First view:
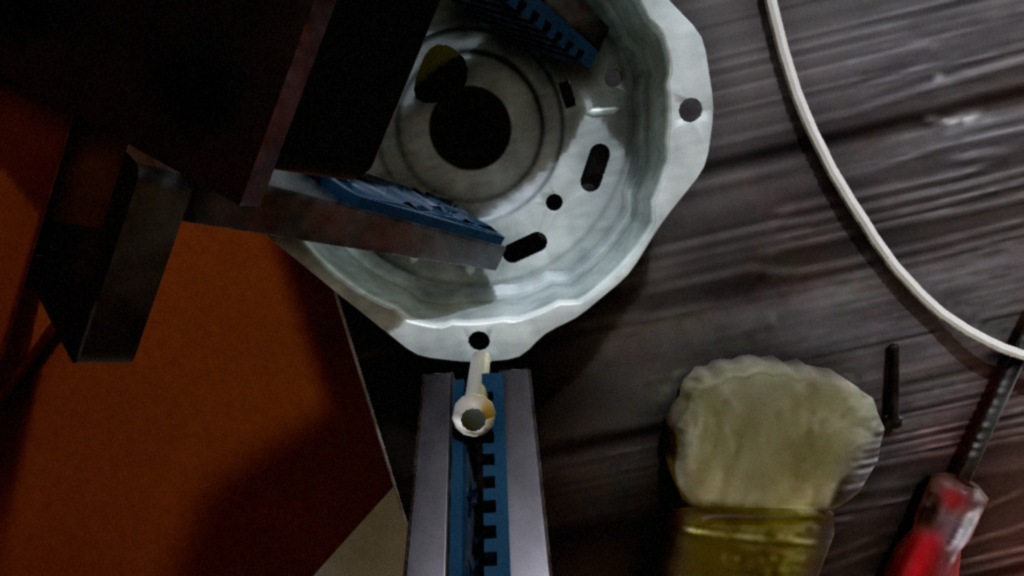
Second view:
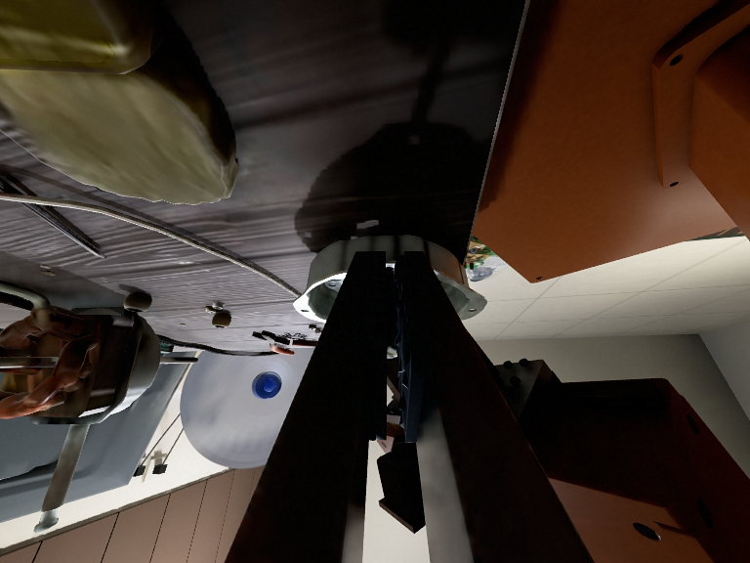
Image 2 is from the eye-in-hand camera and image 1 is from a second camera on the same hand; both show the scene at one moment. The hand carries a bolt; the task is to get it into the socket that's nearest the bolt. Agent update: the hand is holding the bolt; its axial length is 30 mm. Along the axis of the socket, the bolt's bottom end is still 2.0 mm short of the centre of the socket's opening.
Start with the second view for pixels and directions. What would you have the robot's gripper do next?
Shift the bolt 3.1 mm away from the camera. Then guide it straight in.
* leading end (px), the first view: (480, 358)
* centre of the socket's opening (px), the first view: (479, 341)
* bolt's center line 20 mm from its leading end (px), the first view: (476, 395)
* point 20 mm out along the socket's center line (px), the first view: (473, 373)
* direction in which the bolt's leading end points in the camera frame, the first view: [-0.01, -0.23, 0.97]
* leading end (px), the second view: (388, 270)
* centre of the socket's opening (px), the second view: (388, 269)
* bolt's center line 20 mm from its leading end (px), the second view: (388, 324)
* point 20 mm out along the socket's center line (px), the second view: (389, 321)
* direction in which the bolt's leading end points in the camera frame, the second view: [0.02, -0.89, 0.45]
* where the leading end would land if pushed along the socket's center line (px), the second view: (388, 265)
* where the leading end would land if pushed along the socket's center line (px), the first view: (481, 355)
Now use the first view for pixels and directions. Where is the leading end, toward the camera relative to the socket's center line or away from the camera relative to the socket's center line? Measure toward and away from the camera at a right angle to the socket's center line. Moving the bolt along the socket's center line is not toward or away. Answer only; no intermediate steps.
away
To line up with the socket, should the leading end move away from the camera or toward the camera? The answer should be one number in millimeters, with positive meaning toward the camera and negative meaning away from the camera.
+3.0
